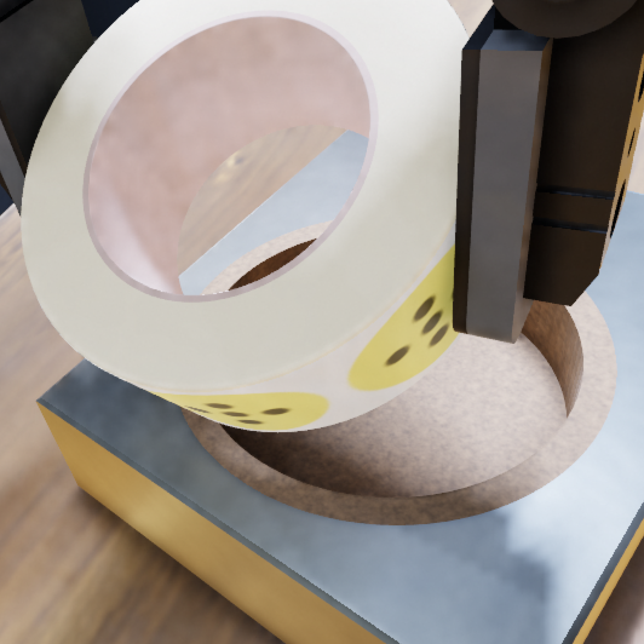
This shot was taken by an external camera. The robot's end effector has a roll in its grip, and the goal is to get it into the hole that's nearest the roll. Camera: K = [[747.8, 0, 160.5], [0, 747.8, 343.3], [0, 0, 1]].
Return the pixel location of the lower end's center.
(286, 236)
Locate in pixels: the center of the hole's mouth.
(377, 341)
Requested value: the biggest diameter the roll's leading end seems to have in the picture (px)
411 px
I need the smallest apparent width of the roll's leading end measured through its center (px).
346 px
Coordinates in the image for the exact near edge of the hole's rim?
(394, 497)
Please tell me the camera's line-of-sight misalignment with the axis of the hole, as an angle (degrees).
44°
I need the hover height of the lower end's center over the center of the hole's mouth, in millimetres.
30.0 mm
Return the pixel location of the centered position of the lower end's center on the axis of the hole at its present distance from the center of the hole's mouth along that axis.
(376, 210)
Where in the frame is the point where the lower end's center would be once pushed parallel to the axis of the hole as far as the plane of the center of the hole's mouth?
(300, 363)
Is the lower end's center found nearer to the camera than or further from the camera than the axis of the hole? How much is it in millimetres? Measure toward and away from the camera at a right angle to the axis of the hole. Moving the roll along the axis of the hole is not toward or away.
Nearer, 4.6 mm
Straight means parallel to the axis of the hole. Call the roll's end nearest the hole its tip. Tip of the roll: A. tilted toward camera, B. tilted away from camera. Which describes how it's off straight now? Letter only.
B
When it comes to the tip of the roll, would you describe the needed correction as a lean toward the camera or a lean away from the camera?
Toward
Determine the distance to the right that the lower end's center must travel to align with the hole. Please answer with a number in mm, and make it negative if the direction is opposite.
14.1
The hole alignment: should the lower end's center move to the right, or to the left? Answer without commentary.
Right
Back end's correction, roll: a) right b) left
a
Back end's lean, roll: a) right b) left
b
